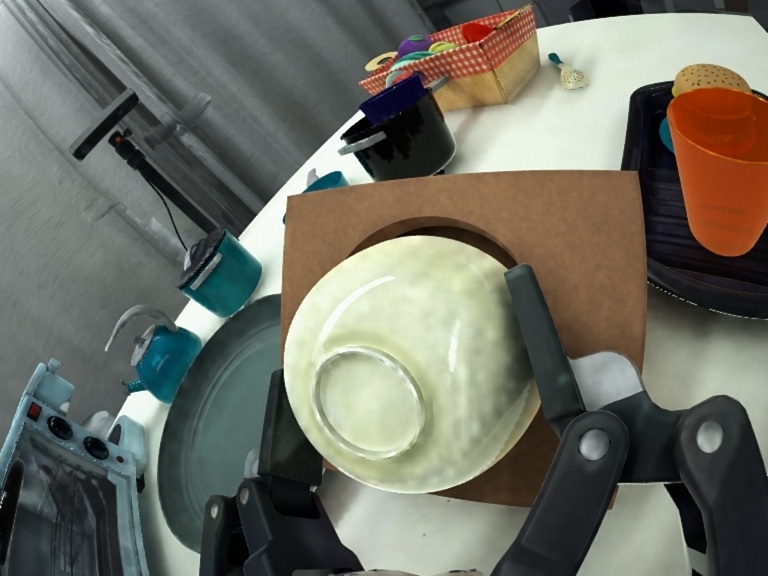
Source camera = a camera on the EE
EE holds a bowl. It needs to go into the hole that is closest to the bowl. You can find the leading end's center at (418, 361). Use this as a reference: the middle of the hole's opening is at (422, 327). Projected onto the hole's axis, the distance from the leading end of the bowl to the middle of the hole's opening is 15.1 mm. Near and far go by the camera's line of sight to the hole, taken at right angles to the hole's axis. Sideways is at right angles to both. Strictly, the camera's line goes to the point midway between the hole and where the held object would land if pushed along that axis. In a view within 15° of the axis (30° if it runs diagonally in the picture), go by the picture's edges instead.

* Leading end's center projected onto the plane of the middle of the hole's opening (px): (431, 354)
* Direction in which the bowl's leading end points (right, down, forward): [0.42, -0.08, 0.90]
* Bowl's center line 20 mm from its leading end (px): (393, 382)
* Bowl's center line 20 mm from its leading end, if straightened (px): (395, 374)

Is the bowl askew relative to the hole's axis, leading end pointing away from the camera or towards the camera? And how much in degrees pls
4° towards

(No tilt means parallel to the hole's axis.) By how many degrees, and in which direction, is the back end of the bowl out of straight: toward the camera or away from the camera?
4°, away from the camera

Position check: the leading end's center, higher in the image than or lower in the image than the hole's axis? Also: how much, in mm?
10.6 mm lower

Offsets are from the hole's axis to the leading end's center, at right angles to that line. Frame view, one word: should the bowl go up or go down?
up
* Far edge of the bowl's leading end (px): (324, 392)

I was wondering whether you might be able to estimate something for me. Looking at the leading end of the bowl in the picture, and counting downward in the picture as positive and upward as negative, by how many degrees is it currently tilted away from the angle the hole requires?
-5°
